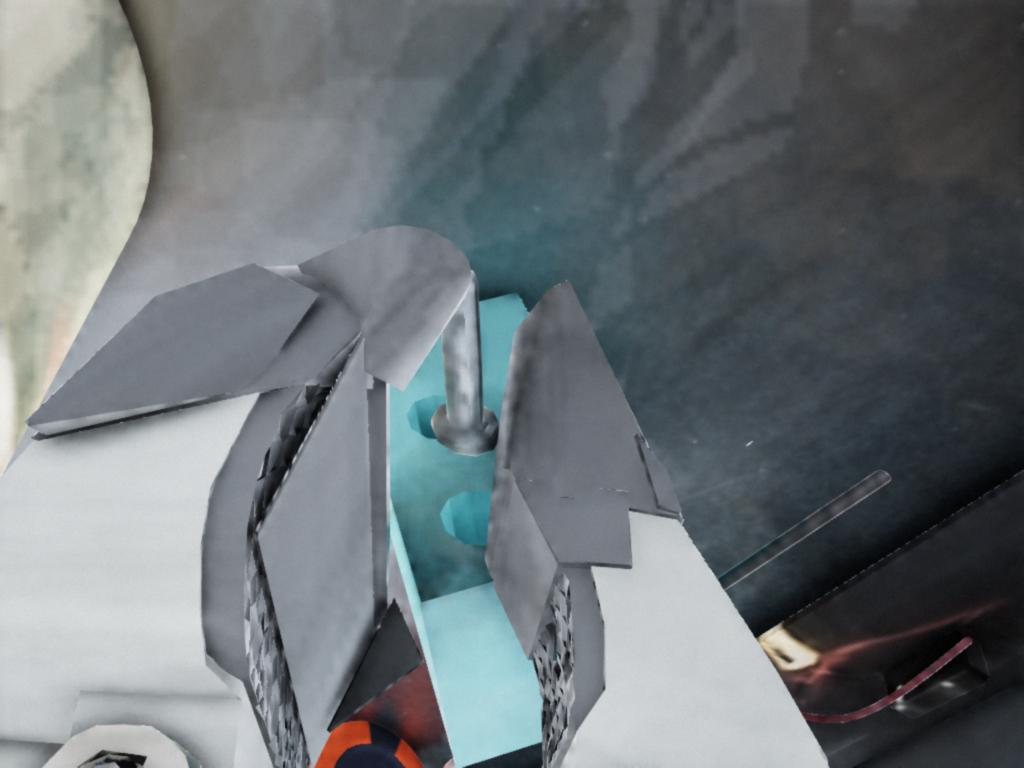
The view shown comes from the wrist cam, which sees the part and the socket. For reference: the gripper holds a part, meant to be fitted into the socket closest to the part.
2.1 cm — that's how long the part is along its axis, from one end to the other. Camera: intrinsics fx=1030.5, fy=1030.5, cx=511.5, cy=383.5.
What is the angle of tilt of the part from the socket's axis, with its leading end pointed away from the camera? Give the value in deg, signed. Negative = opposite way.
1.5
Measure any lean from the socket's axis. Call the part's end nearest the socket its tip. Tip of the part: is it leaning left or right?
Left.
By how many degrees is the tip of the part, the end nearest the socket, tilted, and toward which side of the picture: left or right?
3.6° to the left
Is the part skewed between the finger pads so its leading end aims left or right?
right
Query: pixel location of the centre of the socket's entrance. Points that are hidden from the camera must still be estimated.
[478, 517]
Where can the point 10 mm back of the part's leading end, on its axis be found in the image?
[462, 363]
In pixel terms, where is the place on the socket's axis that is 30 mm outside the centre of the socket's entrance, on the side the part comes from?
[448, 312]
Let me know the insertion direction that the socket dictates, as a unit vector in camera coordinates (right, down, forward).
[0.08, 0.76, 0.65]
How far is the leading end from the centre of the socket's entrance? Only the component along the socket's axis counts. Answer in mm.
14 mm
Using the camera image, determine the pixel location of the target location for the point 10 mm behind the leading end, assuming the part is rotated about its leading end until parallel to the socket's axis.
[456, 362]
